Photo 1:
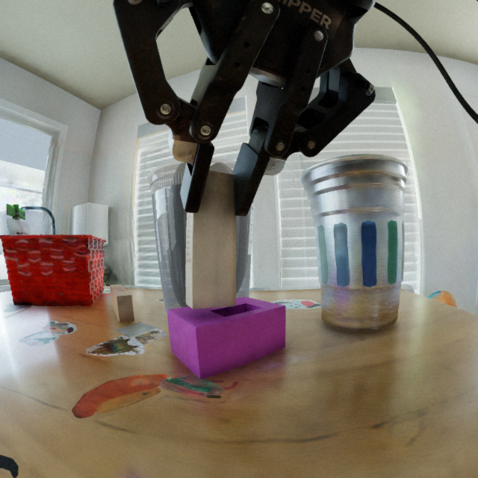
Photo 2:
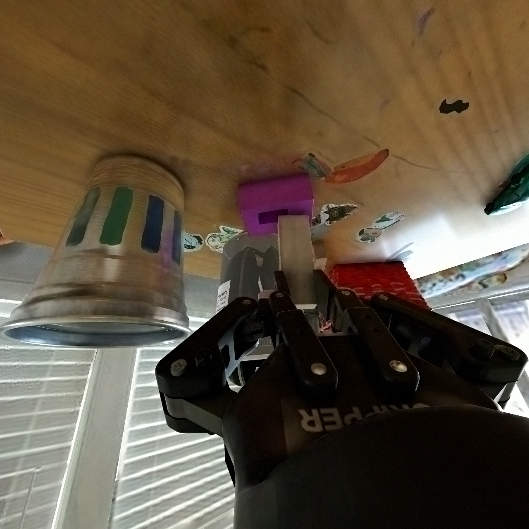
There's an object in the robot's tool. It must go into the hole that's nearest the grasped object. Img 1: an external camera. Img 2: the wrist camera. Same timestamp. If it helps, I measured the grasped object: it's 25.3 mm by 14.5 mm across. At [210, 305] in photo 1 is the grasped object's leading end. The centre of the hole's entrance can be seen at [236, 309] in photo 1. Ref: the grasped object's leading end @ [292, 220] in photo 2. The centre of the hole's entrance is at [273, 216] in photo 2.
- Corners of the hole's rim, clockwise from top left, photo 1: [209, 310], [245, 303], [262, 307], [224, 316]
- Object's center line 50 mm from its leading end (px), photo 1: [211, 217]
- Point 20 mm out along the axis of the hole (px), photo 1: [235, 276]
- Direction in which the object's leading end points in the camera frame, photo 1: [0.00, 1.00, -0.09]
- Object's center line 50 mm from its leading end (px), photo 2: [296, 273]
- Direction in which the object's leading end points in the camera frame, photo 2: [-0.01, -0.91, 0.41]
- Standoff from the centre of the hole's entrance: 4.6 mm
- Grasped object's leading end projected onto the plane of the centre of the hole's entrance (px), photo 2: [291, 215]
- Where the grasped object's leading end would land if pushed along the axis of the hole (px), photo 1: [211, 313]
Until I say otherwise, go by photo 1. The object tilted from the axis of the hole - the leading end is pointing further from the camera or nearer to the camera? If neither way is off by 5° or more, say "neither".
neither
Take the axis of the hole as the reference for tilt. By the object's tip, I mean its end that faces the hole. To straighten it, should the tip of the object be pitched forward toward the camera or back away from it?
The tip should be pitched back away from the camera.
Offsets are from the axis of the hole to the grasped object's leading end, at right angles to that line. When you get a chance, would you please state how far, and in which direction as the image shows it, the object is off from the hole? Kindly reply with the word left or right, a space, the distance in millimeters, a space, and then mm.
left 14.9 mm
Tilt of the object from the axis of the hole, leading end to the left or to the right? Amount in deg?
Left, 2°
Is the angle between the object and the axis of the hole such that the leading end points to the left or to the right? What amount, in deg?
Left, 2°
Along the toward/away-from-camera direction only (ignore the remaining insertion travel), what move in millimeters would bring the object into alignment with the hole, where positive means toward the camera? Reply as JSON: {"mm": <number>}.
{"mm": -6.3}
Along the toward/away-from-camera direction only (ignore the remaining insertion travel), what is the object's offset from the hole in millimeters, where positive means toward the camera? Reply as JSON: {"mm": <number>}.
{"mm": 6.3}
